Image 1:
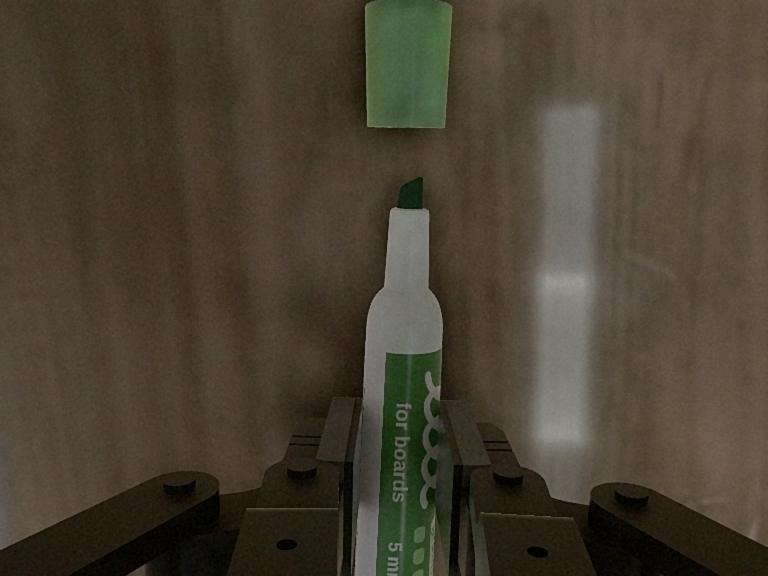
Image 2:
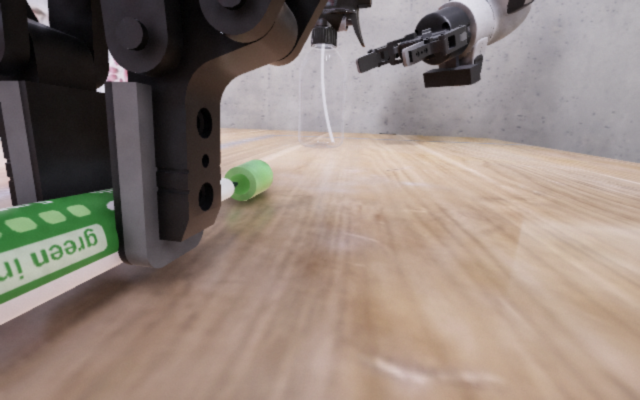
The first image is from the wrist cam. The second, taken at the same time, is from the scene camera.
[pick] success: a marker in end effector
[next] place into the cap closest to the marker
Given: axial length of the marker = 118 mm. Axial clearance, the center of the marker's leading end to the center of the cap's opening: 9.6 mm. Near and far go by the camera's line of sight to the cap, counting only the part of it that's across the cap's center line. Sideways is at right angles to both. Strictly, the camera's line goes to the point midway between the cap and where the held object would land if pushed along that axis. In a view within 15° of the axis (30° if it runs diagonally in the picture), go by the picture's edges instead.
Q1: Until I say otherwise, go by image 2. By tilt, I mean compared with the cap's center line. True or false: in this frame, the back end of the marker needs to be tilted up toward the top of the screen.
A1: False
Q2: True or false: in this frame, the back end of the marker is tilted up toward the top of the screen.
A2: True
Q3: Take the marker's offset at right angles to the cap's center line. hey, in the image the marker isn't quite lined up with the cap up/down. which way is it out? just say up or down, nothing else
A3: up
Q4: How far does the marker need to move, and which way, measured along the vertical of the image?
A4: 1 mm toward the bottom
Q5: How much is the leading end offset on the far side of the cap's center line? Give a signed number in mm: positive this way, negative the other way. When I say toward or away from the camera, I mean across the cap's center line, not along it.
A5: -3
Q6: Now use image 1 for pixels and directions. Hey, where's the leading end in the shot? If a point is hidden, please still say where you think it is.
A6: (415, 176)
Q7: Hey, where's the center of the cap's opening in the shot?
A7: (406, 127)
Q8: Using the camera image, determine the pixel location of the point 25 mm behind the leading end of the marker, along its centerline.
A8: (409, 297)
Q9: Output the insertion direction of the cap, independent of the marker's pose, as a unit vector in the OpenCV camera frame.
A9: [0.02, -0.98, -0.22]
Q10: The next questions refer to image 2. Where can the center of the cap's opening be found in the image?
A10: (239, 184)
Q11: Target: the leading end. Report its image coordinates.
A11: (234, 184)
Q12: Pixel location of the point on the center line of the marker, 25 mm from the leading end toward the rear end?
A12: (202, 195)
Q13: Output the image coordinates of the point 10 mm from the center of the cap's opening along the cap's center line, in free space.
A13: (230, 188)
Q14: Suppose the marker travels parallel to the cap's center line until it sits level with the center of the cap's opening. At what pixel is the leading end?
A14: (243, 180)
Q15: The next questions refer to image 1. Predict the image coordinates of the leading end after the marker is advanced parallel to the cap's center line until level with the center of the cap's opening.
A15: (416, 127)
